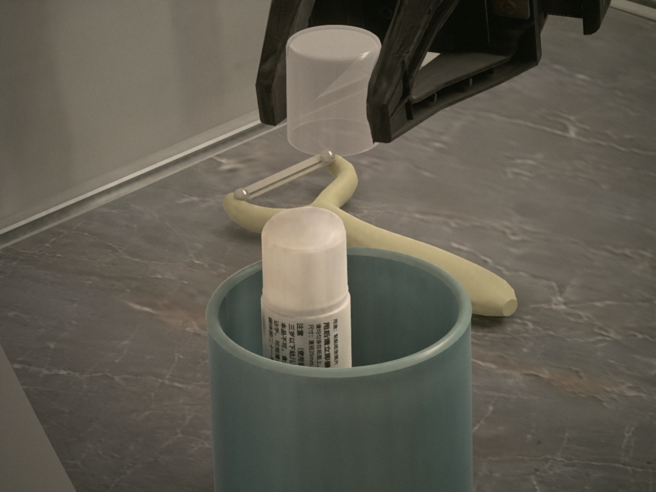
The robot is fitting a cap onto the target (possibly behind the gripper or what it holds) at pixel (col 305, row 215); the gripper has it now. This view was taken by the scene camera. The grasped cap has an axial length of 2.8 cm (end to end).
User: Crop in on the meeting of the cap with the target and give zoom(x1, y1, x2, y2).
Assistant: zoom(200, 20, 480, 300)
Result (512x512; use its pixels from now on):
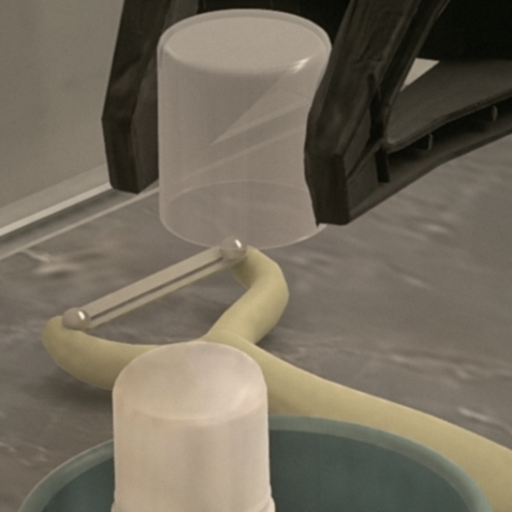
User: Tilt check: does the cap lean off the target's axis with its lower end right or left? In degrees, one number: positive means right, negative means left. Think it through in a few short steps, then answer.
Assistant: Lower end at (245, 214)
20 mm back along its center line: (244, 88)
If it were straight, that would be at (242, 89)
The difference has a component of 2.4 px right
At about 6.86 px/mm, that's 2.4 / 6.86 = 0.3 mm
Its rear end leans asin(0.3 / 20) = 1° that way, so its lower end points left
=> -1
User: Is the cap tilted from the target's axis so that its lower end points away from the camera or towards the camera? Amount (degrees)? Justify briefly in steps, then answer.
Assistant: If it were straight, the cap would be seen about 66° from end-on
It's seen about 66° from end-on
Its rear end leans 66 - 66 = 0°
=> 0°
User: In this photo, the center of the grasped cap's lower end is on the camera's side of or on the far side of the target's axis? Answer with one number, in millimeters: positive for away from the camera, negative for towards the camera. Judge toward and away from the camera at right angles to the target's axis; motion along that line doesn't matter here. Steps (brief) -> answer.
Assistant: Lower end at (245, 214), target at (193, 358)
Gap along the axis ≈ 24.1 mm
Pushed straight on, it lands at (249, 360)
Its miss has a component of 4.0 px towards the camera
Scale that way ≈ 2.96 px/mm
Offset = 4.0 / 2.96 = 1.4 mm
=> -1.4
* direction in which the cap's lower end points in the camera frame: [0.01, 0.89, 0.45]
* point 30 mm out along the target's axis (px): (187, 175)
